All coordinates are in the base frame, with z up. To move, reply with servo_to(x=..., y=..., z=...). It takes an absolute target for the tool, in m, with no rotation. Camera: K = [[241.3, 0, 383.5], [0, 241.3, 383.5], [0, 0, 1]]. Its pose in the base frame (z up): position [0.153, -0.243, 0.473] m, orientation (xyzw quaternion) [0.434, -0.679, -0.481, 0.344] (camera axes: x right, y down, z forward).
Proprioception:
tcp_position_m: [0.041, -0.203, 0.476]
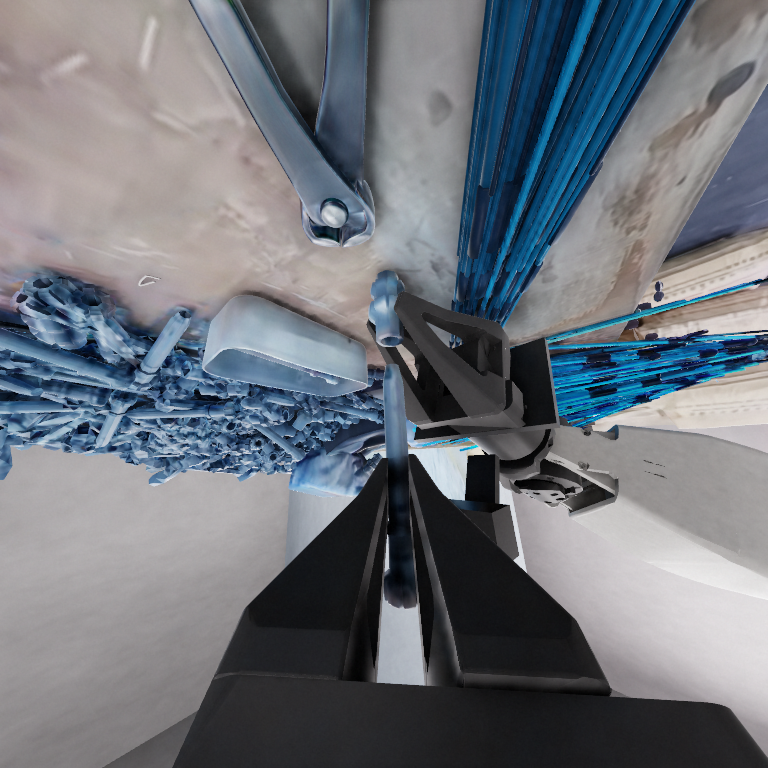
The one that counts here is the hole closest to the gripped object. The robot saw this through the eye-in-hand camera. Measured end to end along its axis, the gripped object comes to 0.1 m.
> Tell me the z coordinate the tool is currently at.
0.476 m

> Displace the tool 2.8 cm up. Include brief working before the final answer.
Now at [0.041, -0.203, 0.476]
Move by [0.000, 0.000, 0.028]
x: 0.041 + 0.000 = 0.041
y: -0.203 + 0.000 = -0.203
z: 0.476 + 0.028 = 0.504
Answer: servo_to(x=0.041, y=-0.203, z=0.504)

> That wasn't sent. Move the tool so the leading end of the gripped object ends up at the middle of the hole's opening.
servo_to(x=0.039, y=-0.202, z=0.460)
